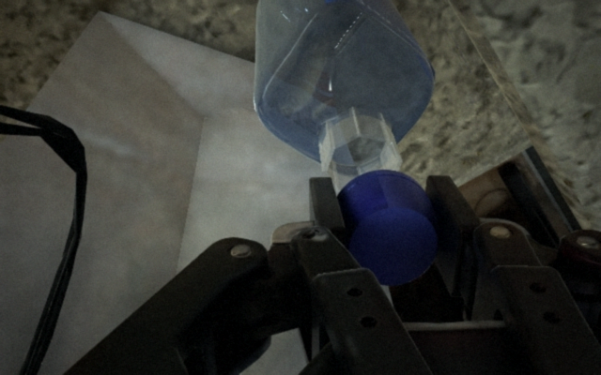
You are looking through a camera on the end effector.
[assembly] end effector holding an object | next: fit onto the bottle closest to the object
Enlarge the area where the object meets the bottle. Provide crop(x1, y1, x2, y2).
crop(250, 70, 490, 310)
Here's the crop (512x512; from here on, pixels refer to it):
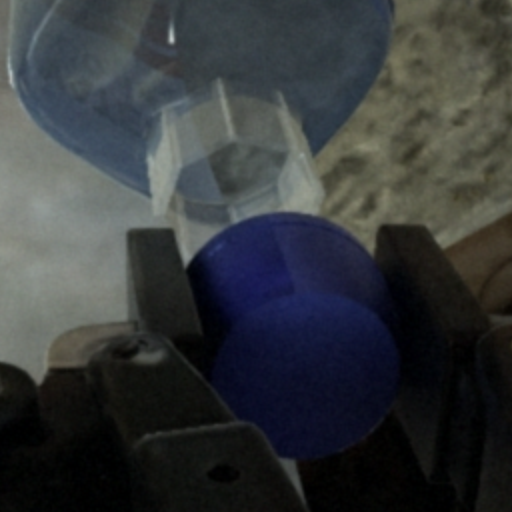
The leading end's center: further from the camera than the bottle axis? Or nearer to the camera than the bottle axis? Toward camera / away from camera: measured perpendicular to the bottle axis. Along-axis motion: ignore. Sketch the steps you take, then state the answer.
Leading end at (277, 308), bottle at (240, 206)
Gap along the axis ≈ 12.7 mm
Pushed straight on, it lands at (264, 256)
Its miss has a component of 54.7 px further from the camera
Scale that way ≈ 5.09 px/mm
Offset = 54.7 / 5.09 = 10.7 mm
Answer: further
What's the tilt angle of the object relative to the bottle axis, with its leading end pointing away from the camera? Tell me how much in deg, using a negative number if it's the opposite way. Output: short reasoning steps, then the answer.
If it were straight, the object would be seen about 42° from end-on
It's seen about 27° from end-on
Its rear end leans 42 - 27 = 15° nearer to the camera, so its leading end points further from the camera
Answer: 15
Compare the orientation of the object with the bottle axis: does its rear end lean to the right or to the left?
right
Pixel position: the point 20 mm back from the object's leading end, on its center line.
(303, 373)
